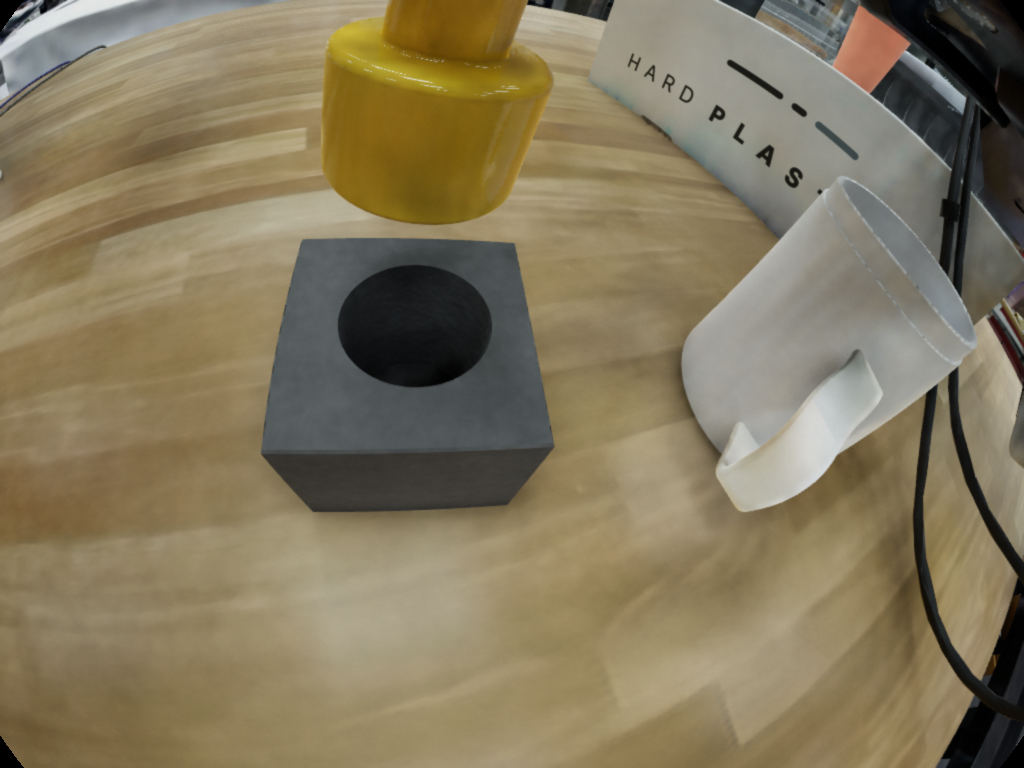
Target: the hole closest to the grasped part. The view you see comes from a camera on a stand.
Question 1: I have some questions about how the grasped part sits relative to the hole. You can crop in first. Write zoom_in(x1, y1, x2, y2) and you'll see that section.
zoom_in(90, 0, 690, 600)
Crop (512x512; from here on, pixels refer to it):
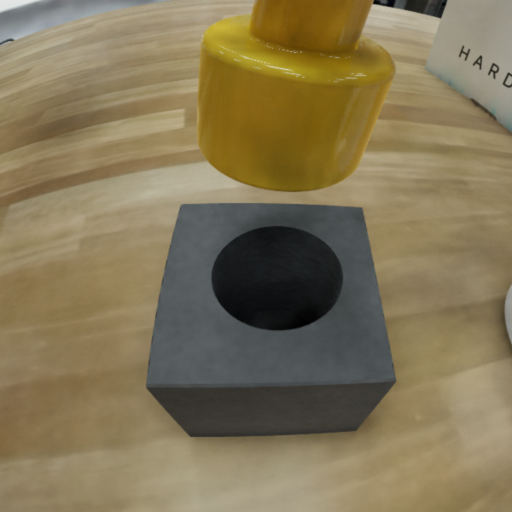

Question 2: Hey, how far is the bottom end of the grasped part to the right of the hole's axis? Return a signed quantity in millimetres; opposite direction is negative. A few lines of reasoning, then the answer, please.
Bottom at (280, 141), hole at (277, 272)
Gap along the axis ≈ 30.8 mm
Pushed straight in, it lands at (273, 254)
Its miss has a component of 4.8 px left
Scale that way ≈ 4.29 px/mm
Offset = 4.8 / 4.29 = 1.1 mm
So: -1.1

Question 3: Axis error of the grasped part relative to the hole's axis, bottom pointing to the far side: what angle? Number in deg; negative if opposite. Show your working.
If it were straight, the grasped part would be seen about 59° from end-on
It's seen about 56° from end-on
Its top leans 59 - 56 = 3° to the near side, so its bottom points to the far side
So: 3

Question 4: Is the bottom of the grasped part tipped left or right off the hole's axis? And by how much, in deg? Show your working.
Bottom at (280, 141)
20 mm back along its center line: (304, 37)
If it were straight, that would be at (292, 34)
The difference has a component of 11.7 px right
At about 6.86 px/mm, that's 11.7 / 6.86 = 1.7 mm
Its top leans asin(1.7 / 20) = 5° that way, so its bottom points left
So: Left, 5°

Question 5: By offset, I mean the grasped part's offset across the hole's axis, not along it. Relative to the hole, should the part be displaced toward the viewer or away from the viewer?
Toward the viewer

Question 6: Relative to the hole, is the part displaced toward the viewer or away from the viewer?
Away from the viewer

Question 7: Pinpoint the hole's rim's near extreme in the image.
(276, 330)

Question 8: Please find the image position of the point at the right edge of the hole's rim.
(342, 274)

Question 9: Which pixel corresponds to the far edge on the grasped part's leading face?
(285, 104)

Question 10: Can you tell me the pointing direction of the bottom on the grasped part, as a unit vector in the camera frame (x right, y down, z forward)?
[-0.30, 0.45, 0.84]

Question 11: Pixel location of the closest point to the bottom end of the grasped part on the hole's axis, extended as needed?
(285, 158)

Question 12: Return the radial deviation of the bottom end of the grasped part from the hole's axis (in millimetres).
5.6 mm
